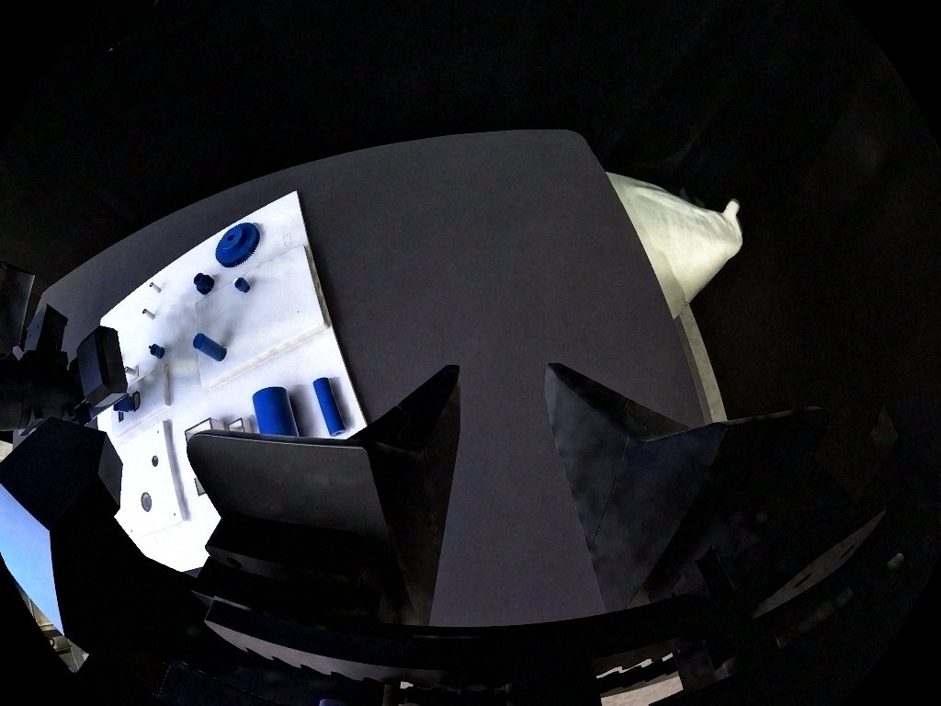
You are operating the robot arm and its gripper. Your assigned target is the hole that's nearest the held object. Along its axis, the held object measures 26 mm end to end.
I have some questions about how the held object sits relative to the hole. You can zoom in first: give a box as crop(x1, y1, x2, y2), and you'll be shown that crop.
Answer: crop(80, 370, 180, 470)
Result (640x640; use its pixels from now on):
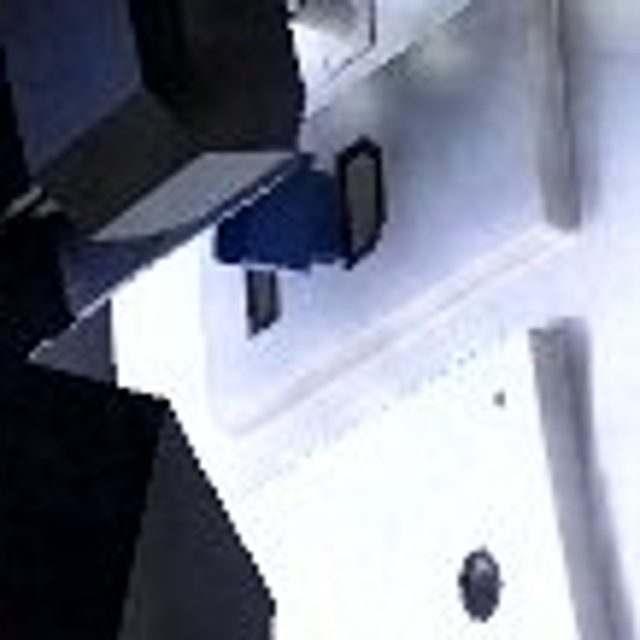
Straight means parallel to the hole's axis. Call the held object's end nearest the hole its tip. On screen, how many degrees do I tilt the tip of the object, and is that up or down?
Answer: 6°, down
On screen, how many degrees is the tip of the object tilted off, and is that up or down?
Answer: 6°, up
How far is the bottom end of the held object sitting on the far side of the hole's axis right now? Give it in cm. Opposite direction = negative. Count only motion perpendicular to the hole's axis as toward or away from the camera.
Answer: 0.23
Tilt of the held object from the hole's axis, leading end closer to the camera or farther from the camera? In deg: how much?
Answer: Farther, 4°
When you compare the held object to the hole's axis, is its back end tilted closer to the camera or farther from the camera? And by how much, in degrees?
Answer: Closer, 4°
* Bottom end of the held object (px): [330, 220]
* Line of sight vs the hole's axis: 55°
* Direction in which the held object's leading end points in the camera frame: [-0.06, 0.24, 0.97]
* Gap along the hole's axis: 0.46 cm
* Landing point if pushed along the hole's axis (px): [348, 226]
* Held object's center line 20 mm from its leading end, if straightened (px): [253, 192]
